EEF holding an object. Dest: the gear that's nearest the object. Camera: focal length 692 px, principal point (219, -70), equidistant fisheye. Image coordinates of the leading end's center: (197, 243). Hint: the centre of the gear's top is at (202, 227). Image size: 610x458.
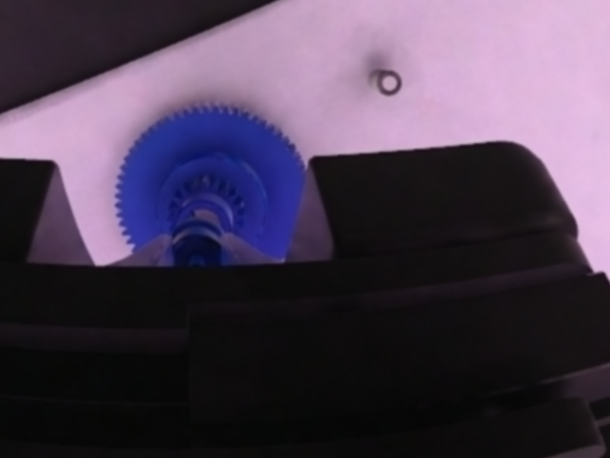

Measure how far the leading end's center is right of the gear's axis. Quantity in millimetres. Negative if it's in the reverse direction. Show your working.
Leading end at (197, 243), gear at (202, 227)
Gap along the axis ≈ 12.9 mm
Pushed straight on, it lands at (201, 230)
Its miss has a component of 0.1 px left
Scale that way ≈ 3.74 px/mm
Offset = 0.1 / 3.74 = 0.0 mm
Answer: 0.0
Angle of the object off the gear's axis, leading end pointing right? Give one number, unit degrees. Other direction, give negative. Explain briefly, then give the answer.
Leading end at (197, 243)
10 mm back along its center line: (197, 255)
If it were straight, that would be at (193, 254)
The difference has a component of 3.3 px right
At about 4.24 px/mm, that's 3.3 / 4.24 = 0.8 mm
Its rear end leans asin(0.8 / 10) = 5° that way, so its leading end points left
Answer: -5
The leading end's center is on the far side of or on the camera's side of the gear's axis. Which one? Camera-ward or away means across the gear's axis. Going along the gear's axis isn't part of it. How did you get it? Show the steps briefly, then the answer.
Leading end at (197, 243), gear at (202, 227)
Gap along the axis ≈ 12.9 mm
Pushed straight on, it lands at (201, 230)
Its miss has a component of 3.3 px away from the camera
Scale that way ≈ 3.5 px/mm
Offset = 3.3 / 3.5 = 0.9 mm
Answer: far side
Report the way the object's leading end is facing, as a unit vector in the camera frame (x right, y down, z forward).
[-0.02, 0.16, 0.99]
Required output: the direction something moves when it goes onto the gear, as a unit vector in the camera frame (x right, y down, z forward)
[0.05, 0.17, 0.98]
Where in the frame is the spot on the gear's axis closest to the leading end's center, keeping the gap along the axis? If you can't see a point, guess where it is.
(198, 240)
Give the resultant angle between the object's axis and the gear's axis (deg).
5°
